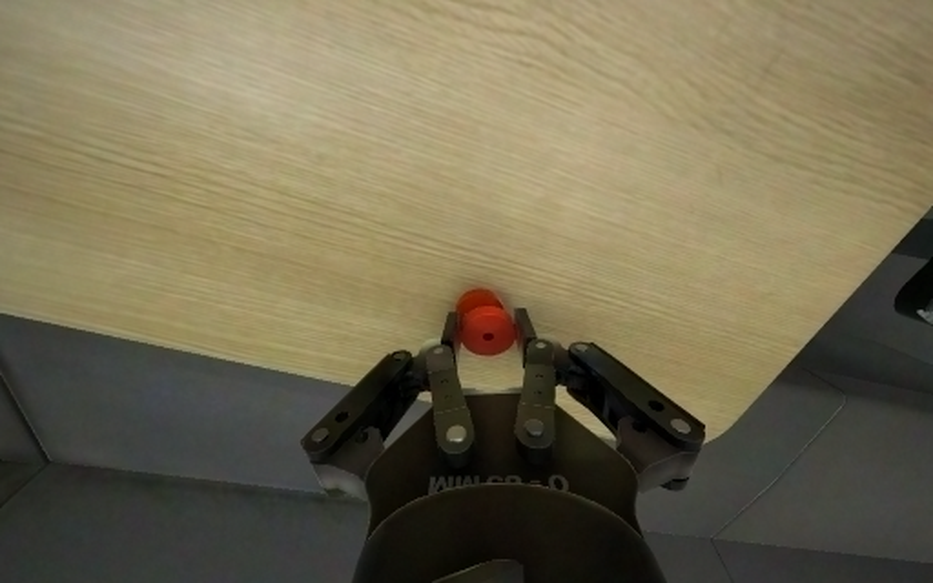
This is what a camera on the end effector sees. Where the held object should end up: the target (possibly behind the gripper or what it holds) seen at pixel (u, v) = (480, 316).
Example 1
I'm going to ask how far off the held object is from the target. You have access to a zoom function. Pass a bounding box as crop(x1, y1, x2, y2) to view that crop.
crop(400, 220, 590, 410)
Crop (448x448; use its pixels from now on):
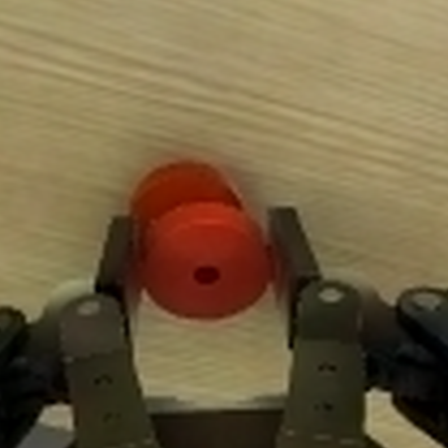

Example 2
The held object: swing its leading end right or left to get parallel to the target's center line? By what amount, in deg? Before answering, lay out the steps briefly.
Leading end at (204, 252)
10 mm back along its center line: (206, 275)
If it were straight, that would be at (208, 270)
The difference has a component of 2.5 px left
At about 3.65 px/mm, that's 2.5 / 3.65 = 0.7 mm
Its tail end leans asin(0.7 / 10) = 4° that way, so its leading end points right
Final answer: left, 4°

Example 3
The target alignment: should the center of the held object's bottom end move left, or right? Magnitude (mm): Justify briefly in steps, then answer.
Leading end at (204, 252), target at (187, 226)
Gap along the axis ≈ 15.8 mm
Pushed straight on, it lands at (199, 225)
Its miss has a component of 11.5 px right
Scale that way ≈ 3.24 px/mm
Offset = 11.5 / 3.24 = 3.5 mm
Final answer: left, 3.5 mm

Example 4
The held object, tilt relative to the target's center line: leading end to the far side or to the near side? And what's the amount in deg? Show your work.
Leading end at (204, 252)
10 mm back along its center line: (206, 275)
If it were straight, that would be at (208, 270)
The difference has a component of 4.7 px to the far side
At about 3.1 px/mm, that's 4.7 / 3.1 = 1.5 mm
Its tail end leans asin(1.5 / 10) = 9° that way, so its leading end points to the near side
Final answer: near side, 9°

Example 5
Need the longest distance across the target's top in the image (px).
118 px

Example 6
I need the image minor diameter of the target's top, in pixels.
104 px

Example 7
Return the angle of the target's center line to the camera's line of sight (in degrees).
29°

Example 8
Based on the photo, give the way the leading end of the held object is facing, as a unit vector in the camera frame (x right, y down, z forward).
[0.00, -0.54, 0.84]

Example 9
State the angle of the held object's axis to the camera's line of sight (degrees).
40°
